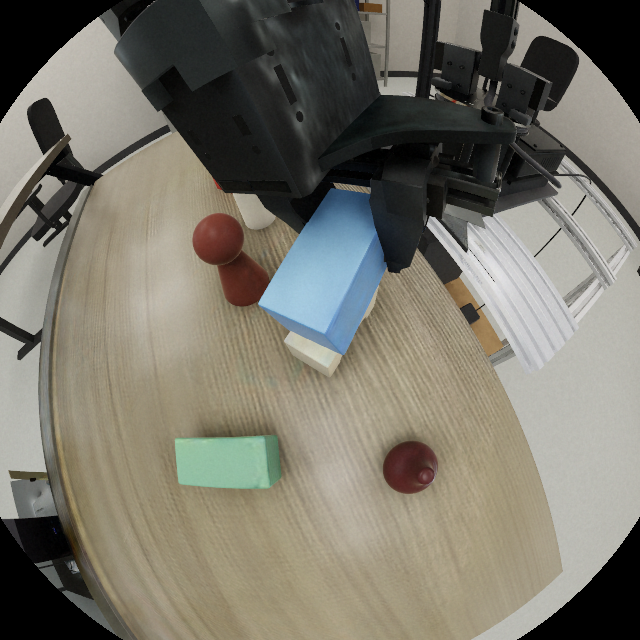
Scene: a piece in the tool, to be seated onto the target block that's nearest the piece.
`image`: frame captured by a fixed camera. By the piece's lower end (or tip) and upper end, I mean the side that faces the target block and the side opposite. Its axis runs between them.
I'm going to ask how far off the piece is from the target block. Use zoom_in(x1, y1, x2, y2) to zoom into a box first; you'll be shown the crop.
zoom_in(230, 150, 470, 390)
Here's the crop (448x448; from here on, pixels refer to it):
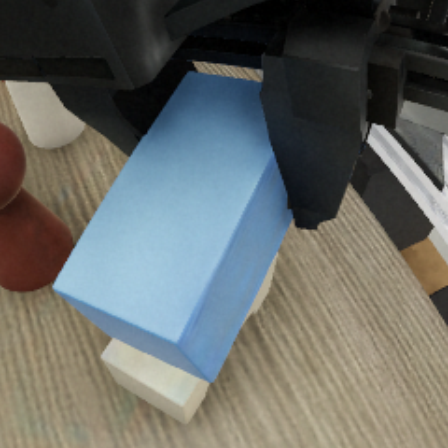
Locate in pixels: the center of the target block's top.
[193, 300]
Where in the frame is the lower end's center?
[215, 250]
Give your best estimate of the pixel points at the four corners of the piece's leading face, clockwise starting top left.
[214, 146], [315, 171], [213, 385], [107, 336]
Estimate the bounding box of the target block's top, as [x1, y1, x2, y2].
[97, 211, 280, 408]
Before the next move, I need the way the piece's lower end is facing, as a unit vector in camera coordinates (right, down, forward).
[0.31, 0.35, 0.88]
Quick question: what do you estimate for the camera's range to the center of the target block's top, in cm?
14.9 cm
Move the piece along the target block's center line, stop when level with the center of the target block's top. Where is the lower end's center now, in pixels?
[213, 311]
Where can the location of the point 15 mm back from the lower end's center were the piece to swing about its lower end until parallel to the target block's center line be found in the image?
[215, 213]
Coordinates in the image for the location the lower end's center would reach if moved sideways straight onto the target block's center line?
[189, 237]
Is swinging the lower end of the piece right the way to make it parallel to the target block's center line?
No
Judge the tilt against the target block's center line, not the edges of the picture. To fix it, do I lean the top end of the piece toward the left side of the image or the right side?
Right side
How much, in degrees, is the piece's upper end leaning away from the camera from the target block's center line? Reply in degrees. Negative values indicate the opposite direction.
-1
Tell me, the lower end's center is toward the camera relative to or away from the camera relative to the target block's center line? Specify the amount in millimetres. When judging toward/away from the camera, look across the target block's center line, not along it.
3.5 mm toward
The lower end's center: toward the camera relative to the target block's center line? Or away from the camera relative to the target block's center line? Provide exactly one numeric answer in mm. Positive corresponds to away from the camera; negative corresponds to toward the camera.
-3.5
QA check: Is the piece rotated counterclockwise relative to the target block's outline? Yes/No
Yes
